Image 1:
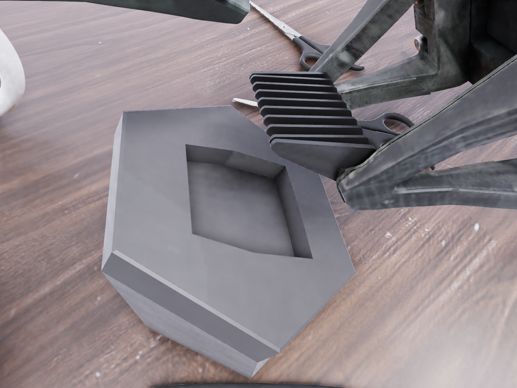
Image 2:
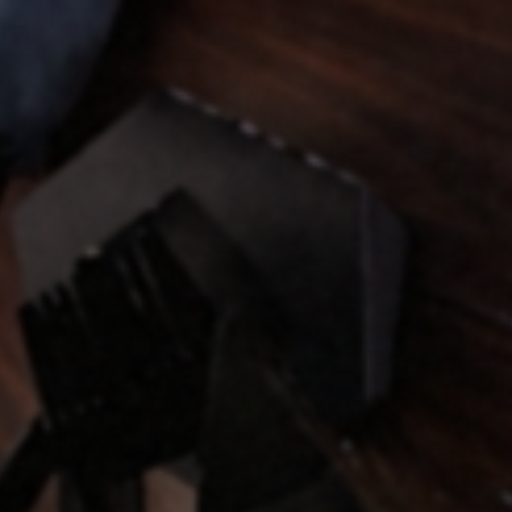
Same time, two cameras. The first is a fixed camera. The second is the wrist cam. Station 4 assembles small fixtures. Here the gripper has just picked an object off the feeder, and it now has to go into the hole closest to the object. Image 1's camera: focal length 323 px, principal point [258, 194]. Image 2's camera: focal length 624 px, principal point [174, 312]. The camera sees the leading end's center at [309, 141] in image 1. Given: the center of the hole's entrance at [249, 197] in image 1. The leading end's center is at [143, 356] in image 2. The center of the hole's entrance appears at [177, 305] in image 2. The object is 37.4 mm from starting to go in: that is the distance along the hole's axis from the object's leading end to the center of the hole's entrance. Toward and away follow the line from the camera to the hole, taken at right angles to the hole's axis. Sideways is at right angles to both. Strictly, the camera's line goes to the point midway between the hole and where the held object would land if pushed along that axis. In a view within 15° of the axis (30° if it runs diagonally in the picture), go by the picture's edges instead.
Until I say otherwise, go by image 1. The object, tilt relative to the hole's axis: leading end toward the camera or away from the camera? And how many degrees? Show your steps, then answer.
Leading end at [309, 141]
10 mm back along its center line: [328, 122]
If it were straight, that would be at [327, 123]
The difference has a component of 1.4 px away from the camera
At about 1.09 px/mm, that's 1.4 / 1.09 = 1.3 mm
Its rear end leans asin(1.3 / 10) = 7° that way, so its leading end points toward the camera
Answer: 7 degrees toward
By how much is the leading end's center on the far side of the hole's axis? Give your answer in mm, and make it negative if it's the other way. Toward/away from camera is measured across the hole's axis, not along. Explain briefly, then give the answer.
Image 1: leading end at [309, 141], hole at [249, 197]
Image 2: leading end at [143, 356], hole at [177, 305]
Let g be the gap along the axis, d the offset away from image 1's camera, and s the offset to the right in image 1
s ≈ 2.1 mm
In image 1 it looks 31.2 mm out along the axis: 0.76 g + 0.65 d - 0.01 s = 31.2
In image 2 it looks 14.4 mm out along the axis: 0.42 g - 0.6 d + 0.69 s = 14.4
Solving: g = 37.2 mm, d = 4.5 mm
Answer: +4.5
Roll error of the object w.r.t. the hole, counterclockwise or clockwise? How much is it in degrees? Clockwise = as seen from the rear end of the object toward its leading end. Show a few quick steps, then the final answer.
Across its leading end, its midline runs from [256, 112] to [352, 164]
Matched to the hole, that would run from [257, 114] to [351, 162]
So it's rolled about 3° clockwise
Answer: 3 degrees clockwise
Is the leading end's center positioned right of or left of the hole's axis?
Right
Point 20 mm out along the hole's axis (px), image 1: [275, 170]
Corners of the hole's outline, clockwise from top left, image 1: [184, 136], [286, 166], [314, 259], [192, 246]
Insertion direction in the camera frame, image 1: [-0.54, 0.56, 0.63]
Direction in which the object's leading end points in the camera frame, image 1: [-0.60, 0.60, 0.53]
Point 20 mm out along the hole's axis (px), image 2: [153, 324]
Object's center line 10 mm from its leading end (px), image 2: [132, 372]
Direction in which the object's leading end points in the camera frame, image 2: [0.21, -0.31, 0.93]
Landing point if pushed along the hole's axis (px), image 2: [189, 315]
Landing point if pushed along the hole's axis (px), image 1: [257, 196]
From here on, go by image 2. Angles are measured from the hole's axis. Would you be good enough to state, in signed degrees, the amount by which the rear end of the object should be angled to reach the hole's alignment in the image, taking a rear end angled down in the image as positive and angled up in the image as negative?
-2°
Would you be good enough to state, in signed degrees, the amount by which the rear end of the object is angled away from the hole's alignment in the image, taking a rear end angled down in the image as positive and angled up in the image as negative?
+2°
